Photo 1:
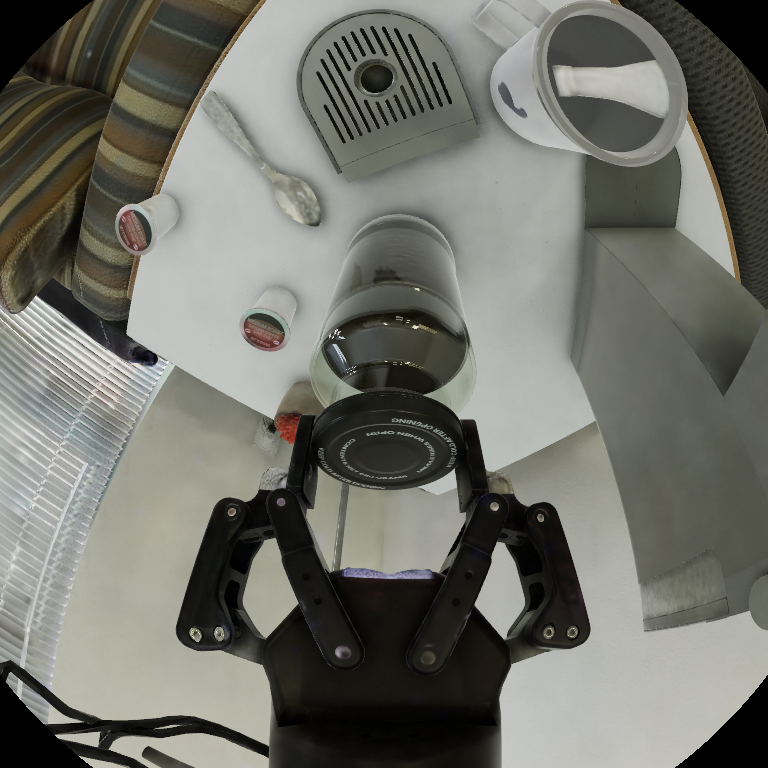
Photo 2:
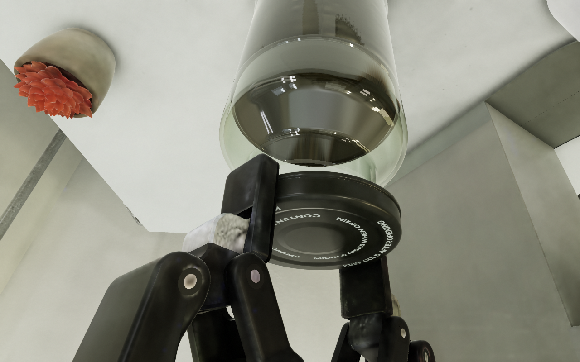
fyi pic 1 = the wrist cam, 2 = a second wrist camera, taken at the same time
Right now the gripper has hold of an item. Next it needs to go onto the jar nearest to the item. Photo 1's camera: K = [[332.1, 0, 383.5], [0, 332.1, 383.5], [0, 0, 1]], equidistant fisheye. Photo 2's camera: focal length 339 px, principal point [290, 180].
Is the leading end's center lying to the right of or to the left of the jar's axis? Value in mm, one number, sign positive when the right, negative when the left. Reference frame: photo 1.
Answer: 0
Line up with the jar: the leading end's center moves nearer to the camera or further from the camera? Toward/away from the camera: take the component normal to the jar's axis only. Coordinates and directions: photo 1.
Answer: further
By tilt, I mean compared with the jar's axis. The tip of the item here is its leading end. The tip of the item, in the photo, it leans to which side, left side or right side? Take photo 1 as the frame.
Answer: left
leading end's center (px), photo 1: [387, 440]
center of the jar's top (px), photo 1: [389, 430]
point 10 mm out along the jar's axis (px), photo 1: [387, 447]
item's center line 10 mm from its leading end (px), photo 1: [387, 459]
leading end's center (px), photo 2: [314, 219]
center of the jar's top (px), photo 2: [307, 204]
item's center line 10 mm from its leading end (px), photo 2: [314, 241]
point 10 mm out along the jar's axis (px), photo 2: [306, 224]
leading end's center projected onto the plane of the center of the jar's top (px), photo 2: [315, 200]
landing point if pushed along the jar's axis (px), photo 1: [388, 423]
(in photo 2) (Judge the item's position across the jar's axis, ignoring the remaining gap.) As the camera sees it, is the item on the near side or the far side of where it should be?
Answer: the near side
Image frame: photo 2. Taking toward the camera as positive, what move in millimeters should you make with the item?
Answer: -4 mm
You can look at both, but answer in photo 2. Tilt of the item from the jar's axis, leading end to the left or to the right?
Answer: left
